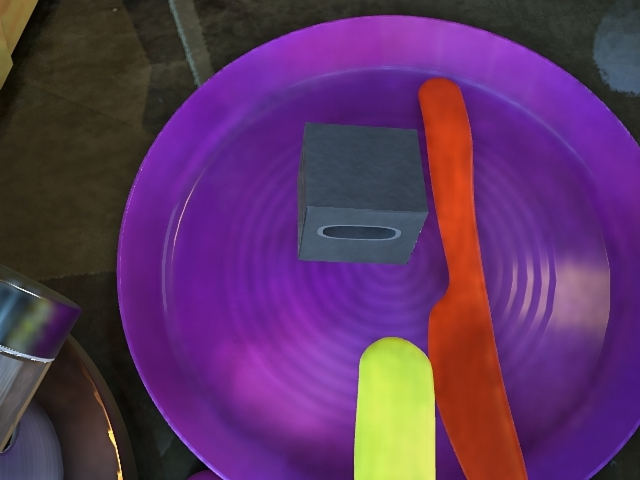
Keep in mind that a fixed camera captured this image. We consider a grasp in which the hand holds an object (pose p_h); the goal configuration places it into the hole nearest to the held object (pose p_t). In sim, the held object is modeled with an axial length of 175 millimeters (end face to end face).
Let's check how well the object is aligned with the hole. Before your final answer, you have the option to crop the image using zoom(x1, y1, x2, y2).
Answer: zoom(200, 90, 590, 480)
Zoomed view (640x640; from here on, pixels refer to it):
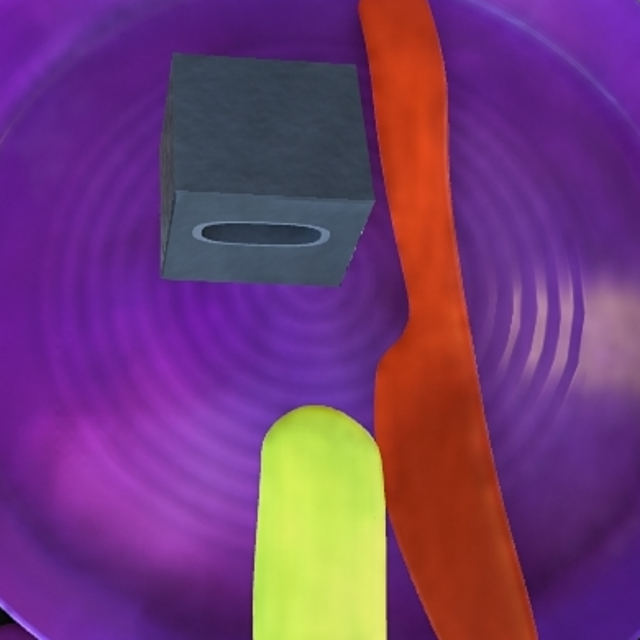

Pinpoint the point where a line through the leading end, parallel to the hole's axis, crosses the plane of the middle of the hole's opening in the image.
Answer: (303, 245)

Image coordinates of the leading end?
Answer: (318, 406)

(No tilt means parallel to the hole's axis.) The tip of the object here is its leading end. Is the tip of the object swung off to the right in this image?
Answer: Yes.

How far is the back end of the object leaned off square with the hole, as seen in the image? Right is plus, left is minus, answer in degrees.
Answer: -3.4°

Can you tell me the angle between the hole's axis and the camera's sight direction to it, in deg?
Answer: 55.1

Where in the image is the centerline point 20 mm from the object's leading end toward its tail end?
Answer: (321, 526)

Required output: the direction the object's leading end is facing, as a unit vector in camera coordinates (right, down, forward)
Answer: [0.04, -0.82, 0.58]

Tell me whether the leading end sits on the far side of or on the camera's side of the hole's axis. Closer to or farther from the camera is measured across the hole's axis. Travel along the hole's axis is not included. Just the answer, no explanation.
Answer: Far side

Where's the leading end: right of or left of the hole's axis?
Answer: Right

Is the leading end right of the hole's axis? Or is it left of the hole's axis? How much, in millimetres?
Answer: 7.1 mm right

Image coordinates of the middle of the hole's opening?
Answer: (261, 234)

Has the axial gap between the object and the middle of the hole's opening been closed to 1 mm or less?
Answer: No
